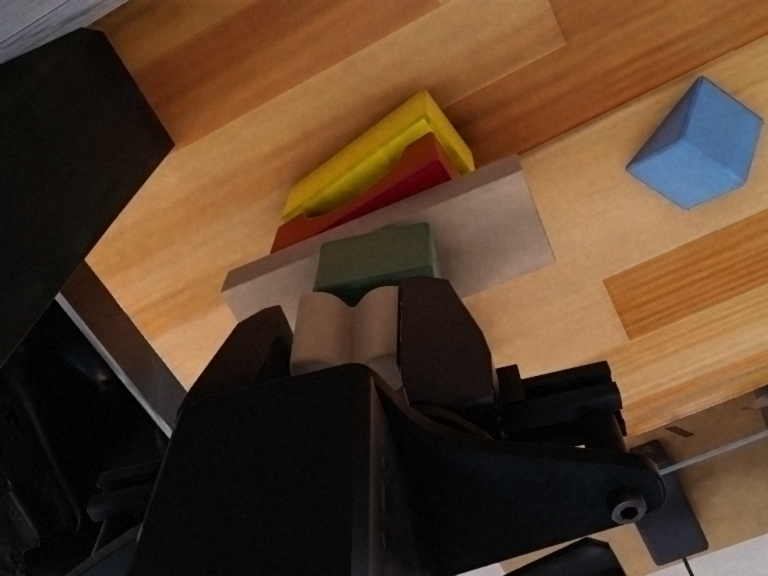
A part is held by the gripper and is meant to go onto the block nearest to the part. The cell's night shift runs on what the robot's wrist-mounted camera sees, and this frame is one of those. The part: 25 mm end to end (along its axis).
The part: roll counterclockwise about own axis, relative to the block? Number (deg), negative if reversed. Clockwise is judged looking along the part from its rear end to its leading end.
-8
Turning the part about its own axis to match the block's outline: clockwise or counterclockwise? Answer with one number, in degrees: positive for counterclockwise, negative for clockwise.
+8
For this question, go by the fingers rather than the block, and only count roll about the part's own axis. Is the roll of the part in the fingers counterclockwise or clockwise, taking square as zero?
clockwise
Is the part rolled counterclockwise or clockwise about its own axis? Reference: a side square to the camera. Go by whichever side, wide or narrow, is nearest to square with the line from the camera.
counterclockwise
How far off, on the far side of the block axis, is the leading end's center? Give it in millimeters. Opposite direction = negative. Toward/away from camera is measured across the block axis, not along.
-3
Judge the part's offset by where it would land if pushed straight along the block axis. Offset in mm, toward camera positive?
3 mm
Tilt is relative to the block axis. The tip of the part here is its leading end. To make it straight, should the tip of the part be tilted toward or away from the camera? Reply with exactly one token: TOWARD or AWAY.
AWAY
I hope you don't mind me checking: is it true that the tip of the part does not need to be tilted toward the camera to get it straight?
Yes
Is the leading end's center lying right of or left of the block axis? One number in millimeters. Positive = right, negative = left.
-7
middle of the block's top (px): (383, 331)
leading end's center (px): (355, 330)
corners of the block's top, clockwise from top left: (310, 290), (430, 268), (452, 370), (339, 390)
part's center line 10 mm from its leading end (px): (355, 357)
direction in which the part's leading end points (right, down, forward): [-0.01, -0.55, 0.84]
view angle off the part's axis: 36 degrees
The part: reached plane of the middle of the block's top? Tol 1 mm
no
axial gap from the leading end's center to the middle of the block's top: 5 mm
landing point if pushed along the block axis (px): (356, 320)
